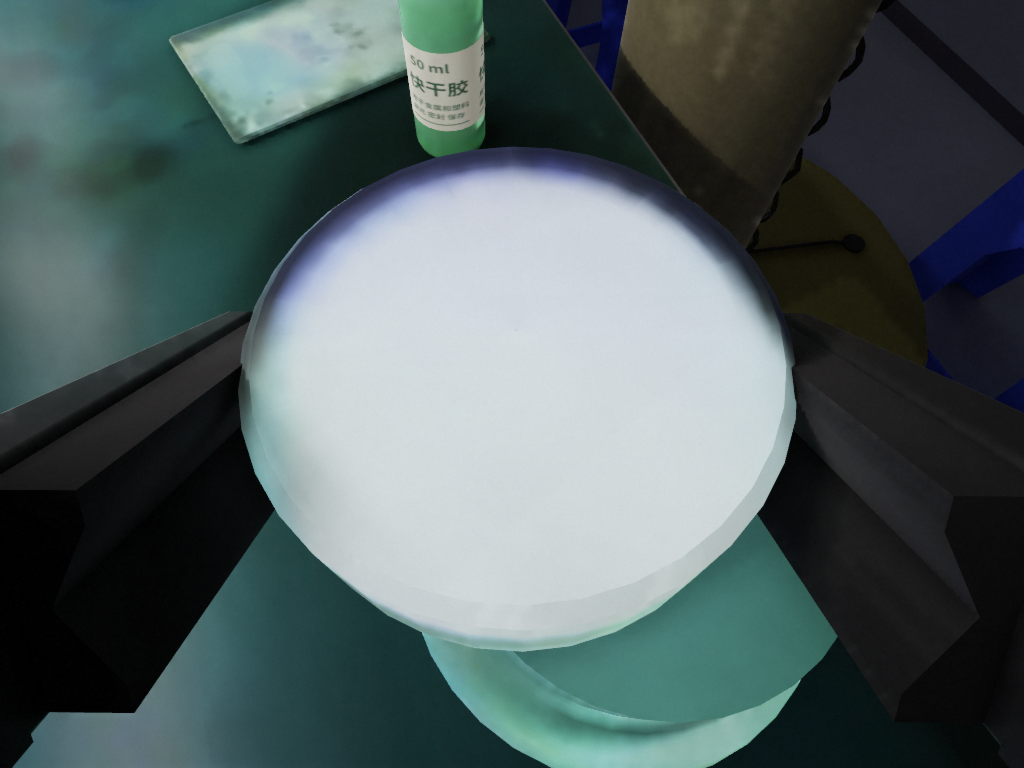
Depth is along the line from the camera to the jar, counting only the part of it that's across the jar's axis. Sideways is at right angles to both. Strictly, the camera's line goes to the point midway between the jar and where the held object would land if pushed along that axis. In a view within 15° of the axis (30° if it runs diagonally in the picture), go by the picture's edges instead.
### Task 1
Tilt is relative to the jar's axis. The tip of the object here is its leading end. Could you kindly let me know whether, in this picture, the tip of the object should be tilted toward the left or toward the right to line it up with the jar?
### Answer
The tip should be tilted toward the left.

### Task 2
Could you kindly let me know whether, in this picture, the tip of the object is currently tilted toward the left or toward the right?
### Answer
The tip is tilted toward the right.

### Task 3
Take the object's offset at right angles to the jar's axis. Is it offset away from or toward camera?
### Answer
Away

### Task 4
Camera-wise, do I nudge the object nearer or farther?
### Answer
nearer

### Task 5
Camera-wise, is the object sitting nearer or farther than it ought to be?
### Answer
farther

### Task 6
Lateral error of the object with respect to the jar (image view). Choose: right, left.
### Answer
Left

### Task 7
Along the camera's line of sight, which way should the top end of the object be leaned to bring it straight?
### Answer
Toward the camera

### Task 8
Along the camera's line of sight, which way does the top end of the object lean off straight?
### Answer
Away from the camera

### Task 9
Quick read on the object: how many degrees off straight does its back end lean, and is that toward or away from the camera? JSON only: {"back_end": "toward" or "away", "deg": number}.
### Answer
{"back_end": "away", "deg": 2}
